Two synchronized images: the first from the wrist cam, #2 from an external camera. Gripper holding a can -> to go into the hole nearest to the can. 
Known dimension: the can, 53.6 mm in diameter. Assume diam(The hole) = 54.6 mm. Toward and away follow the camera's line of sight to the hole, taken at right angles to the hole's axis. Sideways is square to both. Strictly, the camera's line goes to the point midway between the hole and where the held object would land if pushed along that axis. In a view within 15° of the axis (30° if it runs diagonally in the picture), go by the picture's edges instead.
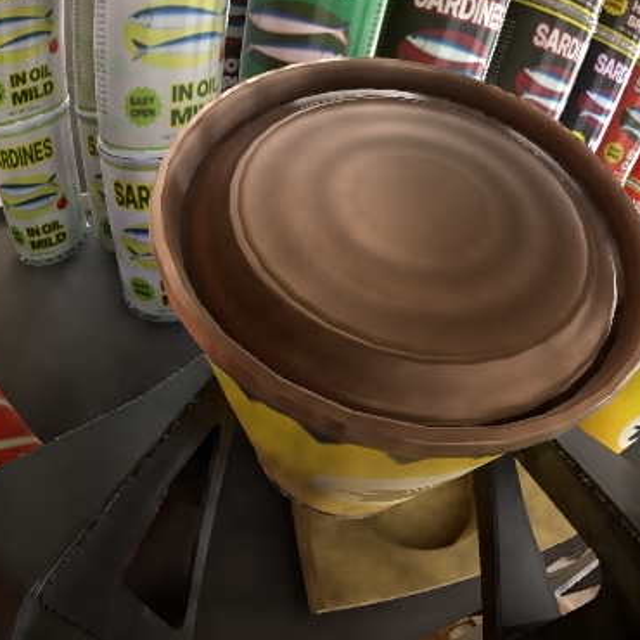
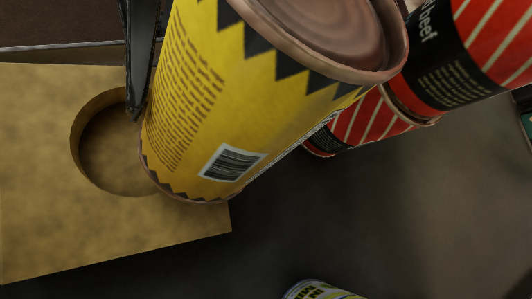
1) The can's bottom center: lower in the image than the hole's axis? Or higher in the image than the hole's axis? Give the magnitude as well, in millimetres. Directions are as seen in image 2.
Lower, 5.4 mm

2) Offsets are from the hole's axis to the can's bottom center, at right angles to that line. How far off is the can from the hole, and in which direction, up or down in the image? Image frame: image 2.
5.4 mm down
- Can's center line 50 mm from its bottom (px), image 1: [375, 342]
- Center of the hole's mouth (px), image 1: [421, 468]

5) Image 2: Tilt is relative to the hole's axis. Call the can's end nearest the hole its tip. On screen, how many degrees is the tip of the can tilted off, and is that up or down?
13°, down
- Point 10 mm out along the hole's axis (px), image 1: [432, 456]
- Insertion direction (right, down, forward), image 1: [-0.21, 0.72, 0.66]

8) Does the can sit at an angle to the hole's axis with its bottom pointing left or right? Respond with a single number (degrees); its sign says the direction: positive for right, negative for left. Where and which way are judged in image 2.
-5

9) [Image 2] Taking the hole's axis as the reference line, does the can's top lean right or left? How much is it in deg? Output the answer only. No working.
Right, 5°
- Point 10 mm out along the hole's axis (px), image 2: [138, 133]
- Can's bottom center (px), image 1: [348, 423]
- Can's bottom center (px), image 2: [201, 147]
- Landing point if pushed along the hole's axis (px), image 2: [194, 155]
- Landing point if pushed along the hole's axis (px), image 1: [338, 449]
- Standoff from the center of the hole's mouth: 17.7 mm
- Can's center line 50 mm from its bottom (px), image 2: [247, 80]

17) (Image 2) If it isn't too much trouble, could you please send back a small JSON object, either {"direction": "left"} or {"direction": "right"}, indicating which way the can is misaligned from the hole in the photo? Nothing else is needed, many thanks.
{"direction": "right"}
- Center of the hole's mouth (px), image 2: [138, 139]
